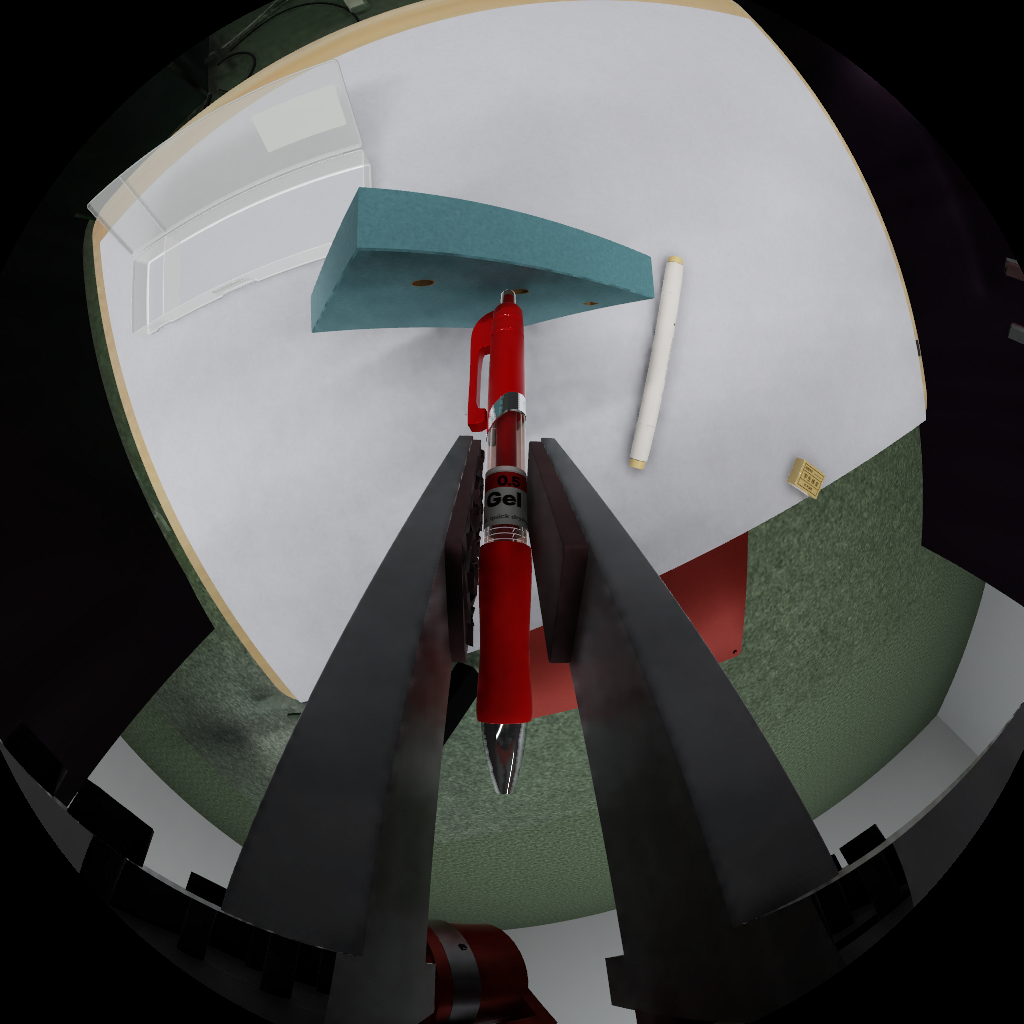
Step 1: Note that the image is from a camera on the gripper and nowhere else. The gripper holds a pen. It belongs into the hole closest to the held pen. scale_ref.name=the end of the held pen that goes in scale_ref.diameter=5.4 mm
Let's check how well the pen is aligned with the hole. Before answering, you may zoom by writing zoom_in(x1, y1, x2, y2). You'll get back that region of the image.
zoom_in(460, 270, 560, 370)
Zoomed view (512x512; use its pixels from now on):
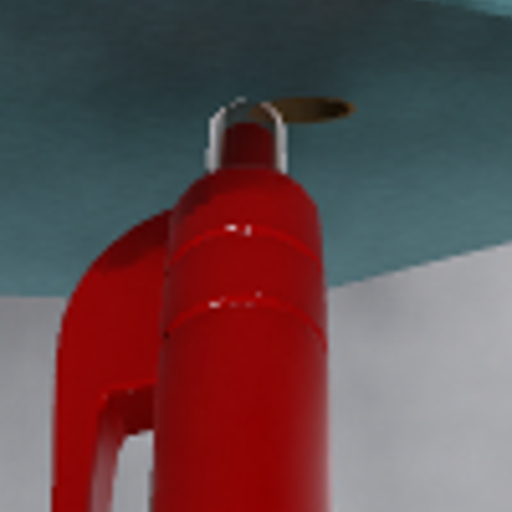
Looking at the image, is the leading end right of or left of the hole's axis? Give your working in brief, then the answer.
Leading end at [247, 120], hole at [301, 111]
Gap along the axis ≈ 1.6 mm
Pushed straight in, it lands at [246, 101]
Its miss has a component of 55.2 px left
Scale that way ≈ 13.81 px/mm
Offset = 55.2 / 13.81 = 4.0 mm
=> left
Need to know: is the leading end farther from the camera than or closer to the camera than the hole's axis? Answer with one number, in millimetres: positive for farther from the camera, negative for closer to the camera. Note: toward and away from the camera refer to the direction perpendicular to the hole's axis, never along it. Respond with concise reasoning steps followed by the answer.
Leading end at [247, 120], hole at [301, 111]
Gap along the axis ≈ 1.6 mm
Pushed straight in, it lands at [246, 101]
Its miss has a component of 12.8 px closer to the camera
Scale that way ≈ 3.45 px/mm
Offset = 12.8 / 3.45 = 3.7 mm
=> -3.7
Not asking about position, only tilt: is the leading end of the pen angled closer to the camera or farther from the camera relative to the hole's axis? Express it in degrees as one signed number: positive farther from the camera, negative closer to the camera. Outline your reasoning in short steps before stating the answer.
If it were straight, the pen would be seen about 75° from end-on
It's seen about 34° from end-on
Its back end leans 75 - 34 = 41° closer to the camera, so its leading end points farther from the camera
=> 41
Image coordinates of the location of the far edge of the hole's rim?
[301, 122]
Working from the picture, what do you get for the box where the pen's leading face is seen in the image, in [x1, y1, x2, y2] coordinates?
[210, 92, 283, 149]
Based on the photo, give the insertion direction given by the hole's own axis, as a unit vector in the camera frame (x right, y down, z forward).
[-0.05, -0.95, -0.30]
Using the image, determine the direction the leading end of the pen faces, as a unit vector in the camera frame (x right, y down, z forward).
[0.00, -0.92, 0.40]
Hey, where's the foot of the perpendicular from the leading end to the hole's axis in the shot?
[302, 130]
